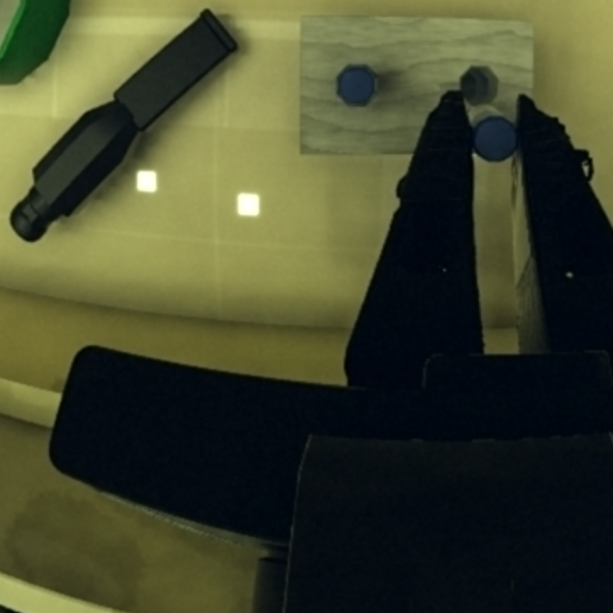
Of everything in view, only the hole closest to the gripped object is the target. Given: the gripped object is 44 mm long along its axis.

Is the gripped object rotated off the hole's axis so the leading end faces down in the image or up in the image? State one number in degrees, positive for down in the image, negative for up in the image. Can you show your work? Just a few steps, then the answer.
Leading end at (483, 121)
30 mm back along its center line: (490, 132)
If it were straight, that would be at (515, 130)
The difference has a component of 1.0 px down in the image
At about 4.79 px/mm, that's 1.0 / 4.79 = 0.2 mm
Its back end leans asin(0.2 / 30) = 0° that way
Final answer: 0
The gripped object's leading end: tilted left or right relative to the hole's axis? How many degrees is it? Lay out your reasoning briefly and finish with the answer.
Leading end at (483, 121)
30 mm back along its center line: (490, 132)
If it were straight, that would be at (515, 130)
The difference has a component of 24.1 px left
At about 4.64 px/mm, that's 24.1 / 4.64 = 5.2 mm
Its back end leans asin(5.2 / 30) = 10° that way, so its leading end points right
Final answer: right, 10°
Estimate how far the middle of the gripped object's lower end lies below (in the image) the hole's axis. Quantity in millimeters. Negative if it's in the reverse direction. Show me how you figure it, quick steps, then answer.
Leading end at (483, 121), hole at (479, 86)
Gap along the axis ≈ 1.1 mm
Pushed straight in, it lands at (482, 120)
Its miss has a component of 34.5 px down in the image
Scale that way ≈ 3.78 px/mm
Offset = 34.5 / 3.78 = 9.1 mm
Final answer: 9.1
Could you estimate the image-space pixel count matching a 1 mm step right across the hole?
3.7
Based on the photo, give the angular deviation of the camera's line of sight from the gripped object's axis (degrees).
5°
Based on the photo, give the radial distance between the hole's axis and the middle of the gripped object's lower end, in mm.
9.2 mm
